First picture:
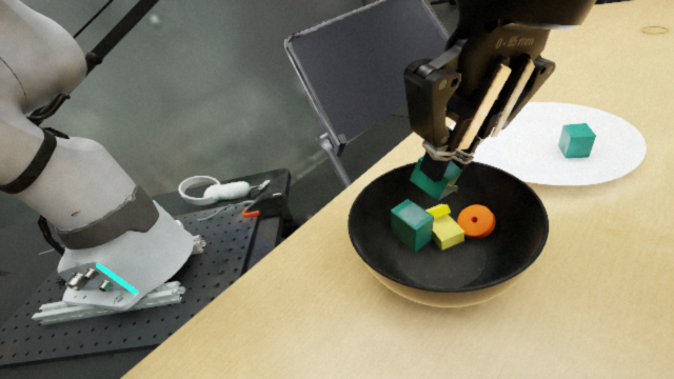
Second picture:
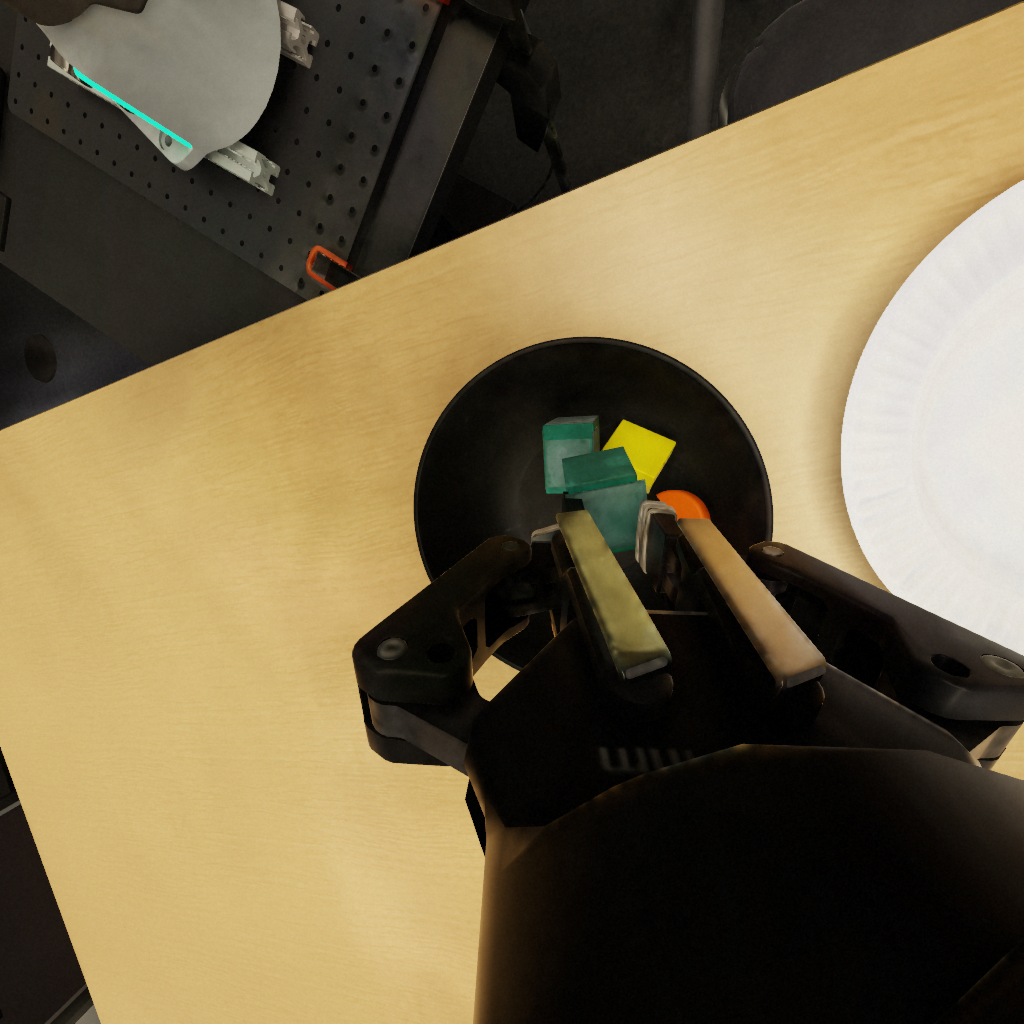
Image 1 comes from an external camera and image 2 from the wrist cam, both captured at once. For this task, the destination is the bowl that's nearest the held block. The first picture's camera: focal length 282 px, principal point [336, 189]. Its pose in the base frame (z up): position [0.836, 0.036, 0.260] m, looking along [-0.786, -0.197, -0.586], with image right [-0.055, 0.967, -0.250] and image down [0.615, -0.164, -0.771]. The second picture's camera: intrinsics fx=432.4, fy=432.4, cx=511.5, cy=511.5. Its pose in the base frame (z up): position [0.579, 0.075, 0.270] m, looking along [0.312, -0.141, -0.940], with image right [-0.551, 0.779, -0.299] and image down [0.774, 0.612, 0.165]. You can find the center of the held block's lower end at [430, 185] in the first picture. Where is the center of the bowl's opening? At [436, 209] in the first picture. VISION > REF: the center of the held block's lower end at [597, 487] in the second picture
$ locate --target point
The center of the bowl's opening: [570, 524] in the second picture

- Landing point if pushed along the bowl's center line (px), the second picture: [600, 484]
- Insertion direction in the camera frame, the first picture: [0.25, 0.77, 0.59]
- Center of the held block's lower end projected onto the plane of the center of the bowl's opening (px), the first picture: [430, 193]
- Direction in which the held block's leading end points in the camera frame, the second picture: [0.05, -0.49, 0.87]
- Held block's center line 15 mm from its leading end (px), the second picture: [602, 503]
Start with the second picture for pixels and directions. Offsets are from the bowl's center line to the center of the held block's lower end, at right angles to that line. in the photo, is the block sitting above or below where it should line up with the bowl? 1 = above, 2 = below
1
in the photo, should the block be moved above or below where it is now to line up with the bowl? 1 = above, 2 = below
2
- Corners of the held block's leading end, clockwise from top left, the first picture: [408, 180], [423, 170], [451, 190], [437, 201]
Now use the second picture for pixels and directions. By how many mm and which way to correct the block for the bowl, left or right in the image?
13.4 mm left
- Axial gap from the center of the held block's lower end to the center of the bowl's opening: 11.0 mm
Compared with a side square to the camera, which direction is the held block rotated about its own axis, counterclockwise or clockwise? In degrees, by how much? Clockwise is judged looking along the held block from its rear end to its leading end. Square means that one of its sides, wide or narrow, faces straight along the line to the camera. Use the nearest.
5.9 degrees clockwise
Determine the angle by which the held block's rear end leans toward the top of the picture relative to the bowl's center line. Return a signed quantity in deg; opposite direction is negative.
-19.6
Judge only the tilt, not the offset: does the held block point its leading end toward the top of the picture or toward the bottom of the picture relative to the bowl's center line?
Up
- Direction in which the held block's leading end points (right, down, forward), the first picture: [-0.14, 0.68, 0.72]
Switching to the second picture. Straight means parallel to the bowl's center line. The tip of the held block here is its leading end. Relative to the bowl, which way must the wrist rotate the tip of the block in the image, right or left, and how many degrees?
Right, 13.8 degrees
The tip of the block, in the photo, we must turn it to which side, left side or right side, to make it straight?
right
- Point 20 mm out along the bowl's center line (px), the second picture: [563, 533]
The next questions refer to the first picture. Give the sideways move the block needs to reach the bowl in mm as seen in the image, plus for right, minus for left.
+4.2 mm
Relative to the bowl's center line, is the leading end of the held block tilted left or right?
Left
